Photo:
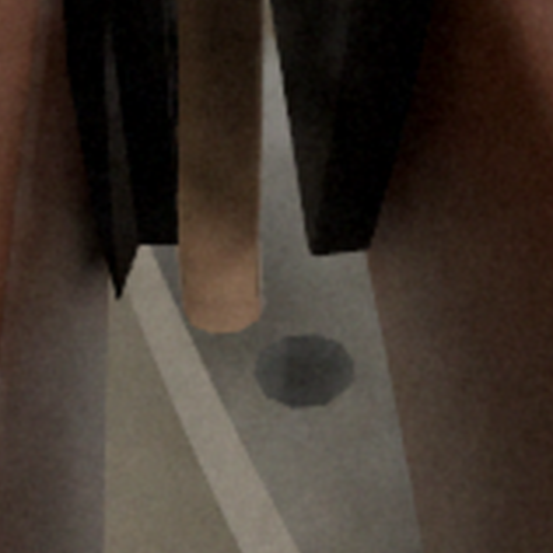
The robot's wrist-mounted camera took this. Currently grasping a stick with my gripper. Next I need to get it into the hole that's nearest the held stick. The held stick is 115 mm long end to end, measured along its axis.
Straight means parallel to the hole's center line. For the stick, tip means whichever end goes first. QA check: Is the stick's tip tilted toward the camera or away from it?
The tip is tilted 9° toward the camera.
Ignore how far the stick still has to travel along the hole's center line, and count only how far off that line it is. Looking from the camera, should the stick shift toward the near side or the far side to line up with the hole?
Near side
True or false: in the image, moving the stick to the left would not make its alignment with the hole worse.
False
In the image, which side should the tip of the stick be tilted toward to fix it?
Left
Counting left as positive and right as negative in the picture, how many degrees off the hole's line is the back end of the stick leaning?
2°
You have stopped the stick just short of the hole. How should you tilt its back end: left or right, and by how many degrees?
Right, 2°
